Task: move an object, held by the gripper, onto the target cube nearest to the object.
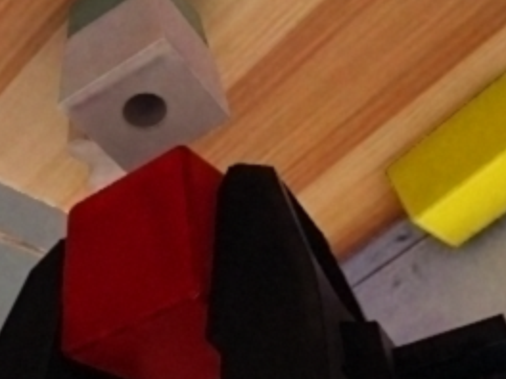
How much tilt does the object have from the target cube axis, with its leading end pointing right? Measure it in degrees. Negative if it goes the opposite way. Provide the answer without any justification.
3
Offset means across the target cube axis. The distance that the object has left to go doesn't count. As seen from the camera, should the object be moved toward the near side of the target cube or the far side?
near
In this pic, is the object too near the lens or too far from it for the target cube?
Too far
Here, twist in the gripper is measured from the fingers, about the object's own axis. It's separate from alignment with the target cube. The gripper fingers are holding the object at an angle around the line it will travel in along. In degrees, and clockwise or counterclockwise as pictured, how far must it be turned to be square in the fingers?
6 degrees, clockwise
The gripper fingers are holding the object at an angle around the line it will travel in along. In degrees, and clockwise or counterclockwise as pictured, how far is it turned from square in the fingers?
6 degrees, counterclockwise
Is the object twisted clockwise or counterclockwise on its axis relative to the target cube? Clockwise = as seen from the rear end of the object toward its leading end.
Counterclockwise
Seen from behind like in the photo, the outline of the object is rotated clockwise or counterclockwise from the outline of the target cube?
counterclockwise
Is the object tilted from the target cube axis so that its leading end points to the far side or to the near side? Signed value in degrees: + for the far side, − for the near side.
-9
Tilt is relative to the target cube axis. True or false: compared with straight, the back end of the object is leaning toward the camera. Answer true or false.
false
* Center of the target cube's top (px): (147, 114)
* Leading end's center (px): (174, 207)
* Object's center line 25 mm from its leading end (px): (183, 331)
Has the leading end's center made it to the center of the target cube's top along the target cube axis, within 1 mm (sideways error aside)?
No
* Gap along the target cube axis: 29 mm
